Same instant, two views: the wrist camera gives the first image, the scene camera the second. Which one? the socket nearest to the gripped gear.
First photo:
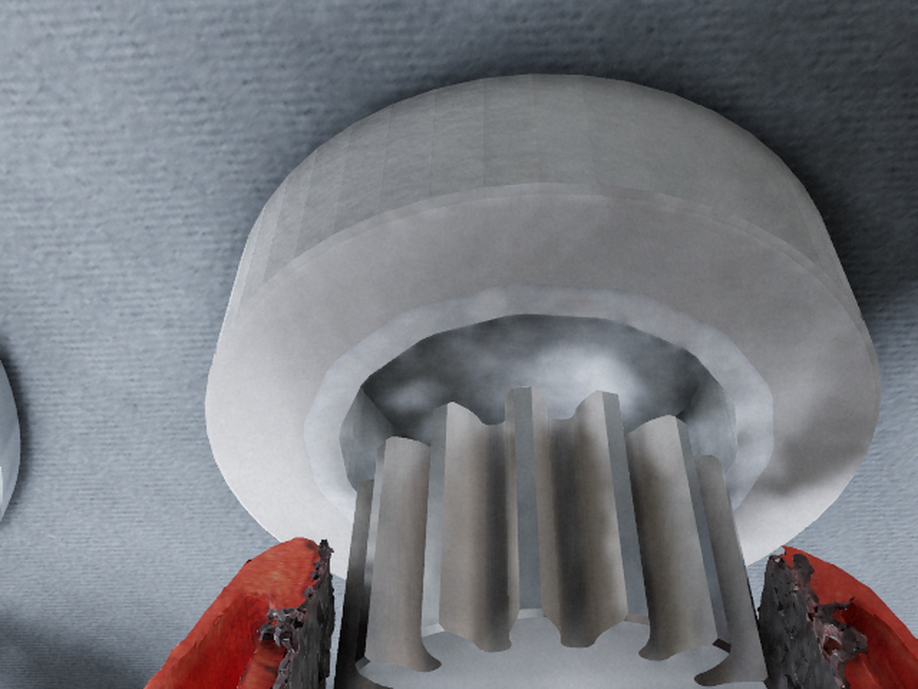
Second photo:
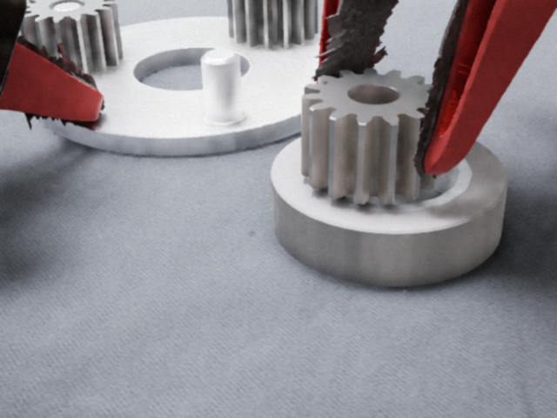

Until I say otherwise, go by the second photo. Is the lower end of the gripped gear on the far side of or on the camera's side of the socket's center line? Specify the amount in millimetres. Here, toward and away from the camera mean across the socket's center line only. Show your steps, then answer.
The second photo: leading end at (370, 171), socket at (387, 168)
The first photo: leading end at (539, 508), socket at (536, 456)
Let g be the gap along the axis, d the offset away from the second photo's camera, and s the offset to the right in the second photo
s ≈ -5.4 mm
In the second photo it looks -1.0 mm out along the axis: 0.88 g + 0.48 d + 0.01 s = -1.0
In the first photo it looks 6.0 mm out along the axis: 0.79 g - 0.42 d - 0.44 s = 6.0
Solving: g = 1.8 mm, d = -5.3 mm
Final answer: camera's side, 5.3 mm
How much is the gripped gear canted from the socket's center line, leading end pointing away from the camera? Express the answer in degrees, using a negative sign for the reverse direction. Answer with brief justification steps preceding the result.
Leading end at (370, 171)
20 mm back along its center line: (373, 111)
If it were straight, that would be at (372, 111)
The difference has a component of 0.4 px away from the camera
At about 1.42 px/mm, that's 0.4 / 1.42 = 0.3 mm
Its back end leans asin(0.3 / 20) = 1° that way, so its leading end points towards the camera
Final answer: -1
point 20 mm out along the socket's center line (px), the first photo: (545, 621)
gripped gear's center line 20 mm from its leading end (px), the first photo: (548, 671)
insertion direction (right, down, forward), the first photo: [0.02, -0.71, 0.70]
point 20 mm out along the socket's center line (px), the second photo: (390, 110)
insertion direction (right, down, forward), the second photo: [0.03, 0.86, 0.52]
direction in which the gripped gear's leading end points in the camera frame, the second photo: [0.01, 0.86, 0.51]
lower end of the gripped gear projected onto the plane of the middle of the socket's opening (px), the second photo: (370, 176)
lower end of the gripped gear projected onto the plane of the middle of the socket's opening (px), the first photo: (539, 495)
